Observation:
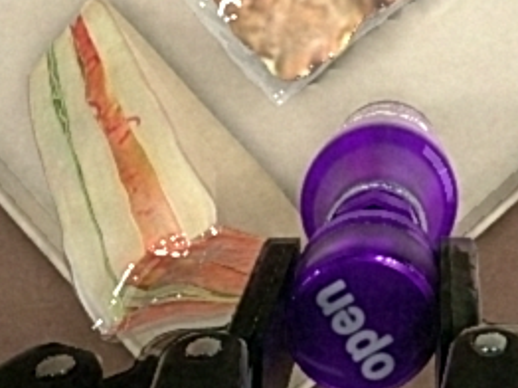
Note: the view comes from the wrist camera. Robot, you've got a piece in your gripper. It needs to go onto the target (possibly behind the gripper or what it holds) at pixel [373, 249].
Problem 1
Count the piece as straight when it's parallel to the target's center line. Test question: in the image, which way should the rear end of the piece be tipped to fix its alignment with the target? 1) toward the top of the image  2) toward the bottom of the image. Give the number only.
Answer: 1
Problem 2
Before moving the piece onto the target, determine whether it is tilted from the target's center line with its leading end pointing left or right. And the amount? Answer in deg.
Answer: 3° right
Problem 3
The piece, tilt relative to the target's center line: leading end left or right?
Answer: right
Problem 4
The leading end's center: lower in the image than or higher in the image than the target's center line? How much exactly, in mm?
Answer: 1.7 mm higher
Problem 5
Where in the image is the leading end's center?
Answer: (370, 280)
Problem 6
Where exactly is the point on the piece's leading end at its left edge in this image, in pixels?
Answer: (295, 281)
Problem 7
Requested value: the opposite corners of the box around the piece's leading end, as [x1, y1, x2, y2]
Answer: [295, 209, 444, 350]
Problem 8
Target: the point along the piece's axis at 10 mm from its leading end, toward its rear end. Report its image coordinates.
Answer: (366, 306)
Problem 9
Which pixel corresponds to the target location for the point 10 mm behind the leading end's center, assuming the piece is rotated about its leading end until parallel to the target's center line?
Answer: (368, 295)
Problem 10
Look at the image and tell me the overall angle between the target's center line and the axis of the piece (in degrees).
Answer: 12
